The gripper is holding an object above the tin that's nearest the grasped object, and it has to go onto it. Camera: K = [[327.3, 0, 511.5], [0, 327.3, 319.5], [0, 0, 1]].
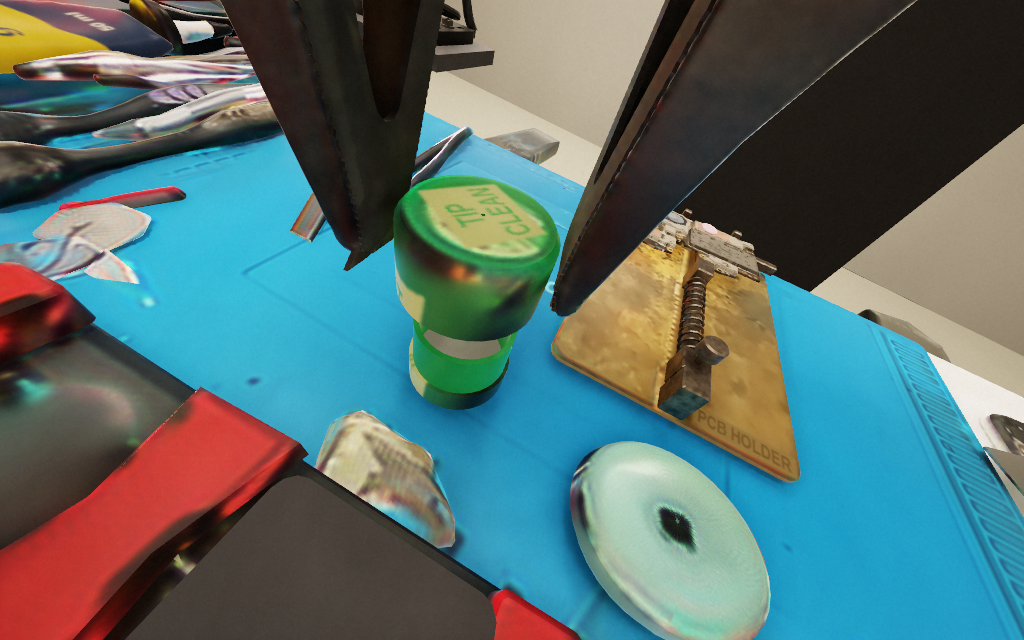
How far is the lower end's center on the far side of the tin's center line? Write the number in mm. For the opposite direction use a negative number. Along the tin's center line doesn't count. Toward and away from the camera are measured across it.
-3.0
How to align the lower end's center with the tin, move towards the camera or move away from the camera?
away
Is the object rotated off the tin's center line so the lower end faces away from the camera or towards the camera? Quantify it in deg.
away, 1°
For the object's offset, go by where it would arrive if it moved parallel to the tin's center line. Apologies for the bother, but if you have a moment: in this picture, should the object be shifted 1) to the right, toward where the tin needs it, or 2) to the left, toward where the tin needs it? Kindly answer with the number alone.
1
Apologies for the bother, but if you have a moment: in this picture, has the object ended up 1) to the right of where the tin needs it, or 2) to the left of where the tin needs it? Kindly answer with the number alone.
2
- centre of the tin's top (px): (467, 320)
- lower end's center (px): (470, 284)
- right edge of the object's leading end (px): (537, 298)
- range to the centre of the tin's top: 8.4 cm
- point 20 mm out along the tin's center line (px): (479, 259)
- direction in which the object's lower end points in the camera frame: [-0.23, 0.63, 0.75]
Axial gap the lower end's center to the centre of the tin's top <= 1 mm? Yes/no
no
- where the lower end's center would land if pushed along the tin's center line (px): (461, 329)
